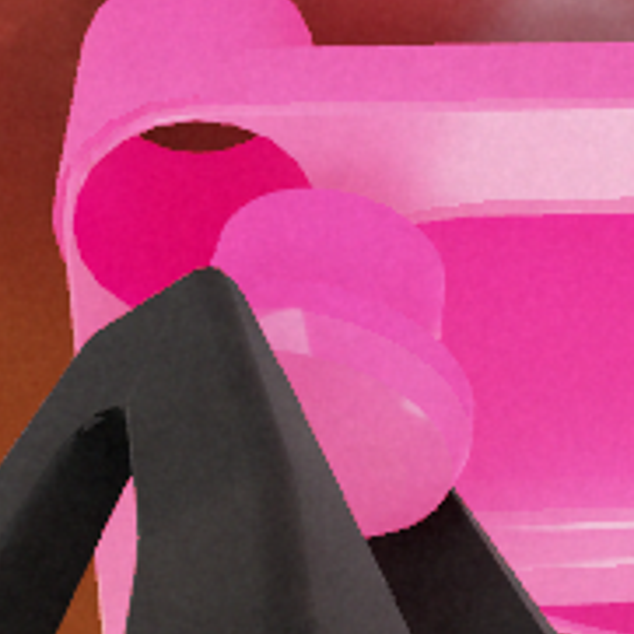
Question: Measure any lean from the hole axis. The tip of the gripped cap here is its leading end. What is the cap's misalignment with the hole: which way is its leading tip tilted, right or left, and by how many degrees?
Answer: Right, 15 degrees

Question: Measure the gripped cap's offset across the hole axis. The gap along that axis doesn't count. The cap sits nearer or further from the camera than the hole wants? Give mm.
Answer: Further, 2.9 mm.

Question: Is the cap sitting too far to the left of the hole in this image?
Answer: No

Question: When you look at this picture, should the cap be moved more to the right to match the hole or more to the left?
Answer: left

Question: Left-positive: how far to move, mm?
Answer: 12.6 mm

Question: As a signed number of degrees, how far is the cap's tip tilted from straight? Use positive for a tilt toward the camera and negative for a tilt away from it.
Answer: +11°

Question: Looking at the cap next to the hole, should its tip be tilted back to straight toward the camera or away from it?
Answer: Its tip should be tilted back away from the camera.

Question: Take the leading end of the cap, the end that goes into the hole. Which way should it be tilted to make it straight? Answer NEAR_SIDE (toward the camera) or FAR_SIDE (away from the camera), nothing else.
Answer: FAR_SIDE
